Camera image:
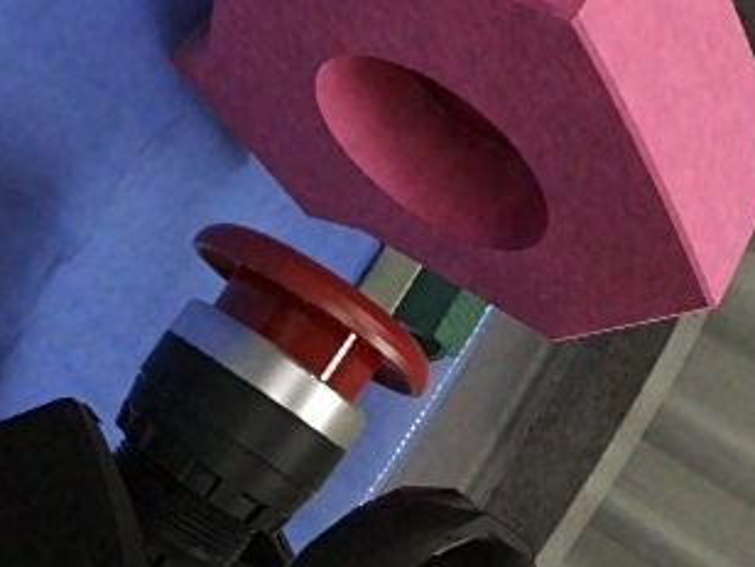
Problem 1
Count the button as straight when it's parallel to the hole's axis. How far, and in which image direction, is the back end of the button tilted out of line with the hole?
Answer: 4° to the right
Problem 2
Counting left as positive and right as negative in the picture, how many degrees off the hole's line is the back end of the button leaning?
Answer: -4°
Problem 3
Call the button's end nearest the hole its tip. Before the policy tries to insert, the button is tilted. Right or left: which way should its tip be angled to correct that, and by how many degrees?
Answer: Right, 4 degrees
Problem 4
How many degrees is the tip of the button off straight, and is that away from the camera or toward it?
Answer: 4°, toward the camera
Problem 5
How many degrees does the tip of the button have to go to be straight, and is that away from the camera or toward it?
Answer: 4°, away from the camera
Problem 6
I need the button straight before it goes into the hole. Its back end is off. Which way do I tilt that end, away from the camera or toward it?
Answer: Toward the camera.
